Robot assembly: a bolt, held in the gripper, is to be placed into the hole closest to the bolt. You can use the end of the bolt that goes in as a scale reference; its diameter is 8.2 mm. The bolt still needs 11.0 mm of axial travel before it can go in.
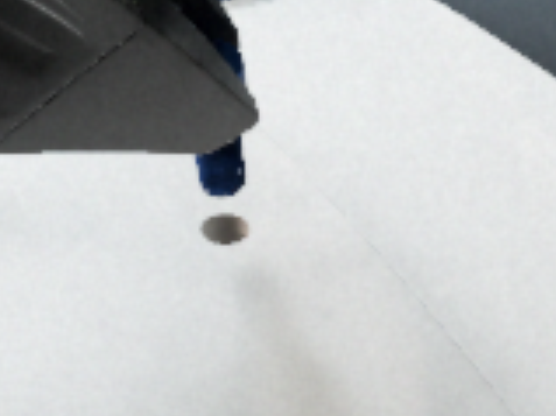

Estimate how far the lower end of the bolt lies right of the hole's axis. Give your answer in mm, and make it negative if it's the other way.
0
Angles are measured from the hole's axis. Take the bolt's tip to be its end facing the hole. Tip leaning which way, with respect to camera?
Away from the camera.
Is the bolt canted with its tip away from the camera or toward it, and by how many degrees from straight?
Tip away from the camera, 18°
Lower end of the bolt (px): [223, 179]
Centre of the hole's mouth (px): [225, 228]
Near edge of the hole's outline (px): [225, 243]
